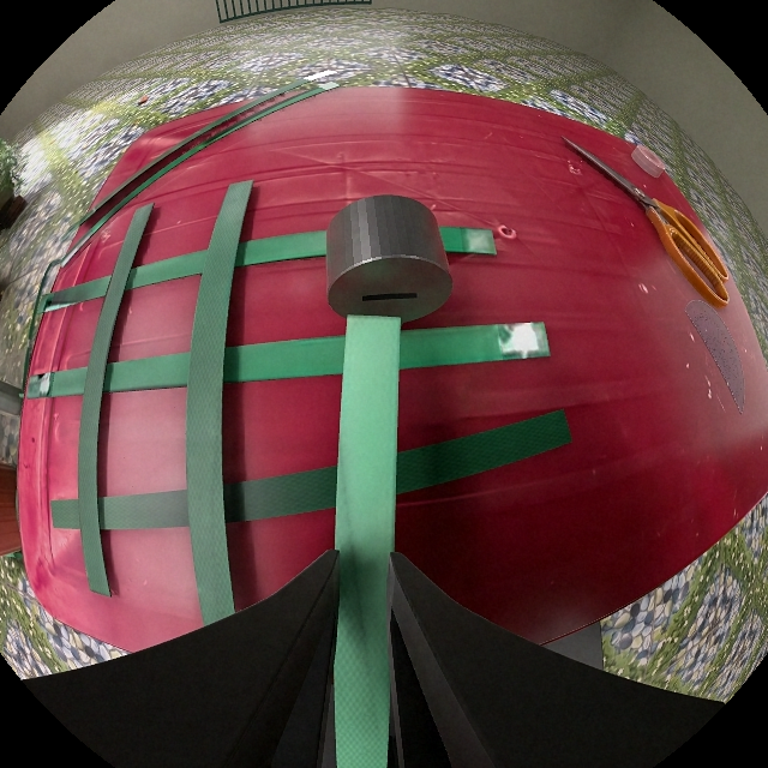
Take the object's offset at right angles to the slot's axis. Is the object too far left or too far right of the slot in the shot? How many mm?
Left, 5.9 mm
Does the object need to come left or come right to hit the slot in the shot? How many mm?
Right, 5.9 mm
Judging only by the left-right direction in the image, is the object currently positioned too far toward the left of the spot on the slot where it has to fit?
Yes
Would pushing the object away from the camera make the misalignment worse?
No
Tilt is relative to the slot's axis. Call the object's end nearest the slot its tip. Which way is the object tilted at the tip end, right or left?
Right
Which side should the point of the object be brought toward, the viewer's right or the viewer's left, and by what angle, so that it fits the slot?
The viewer's left, 7°
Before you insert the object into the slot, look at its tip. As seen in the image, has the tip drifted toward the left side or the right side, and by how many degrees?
The right side, 7 degrees
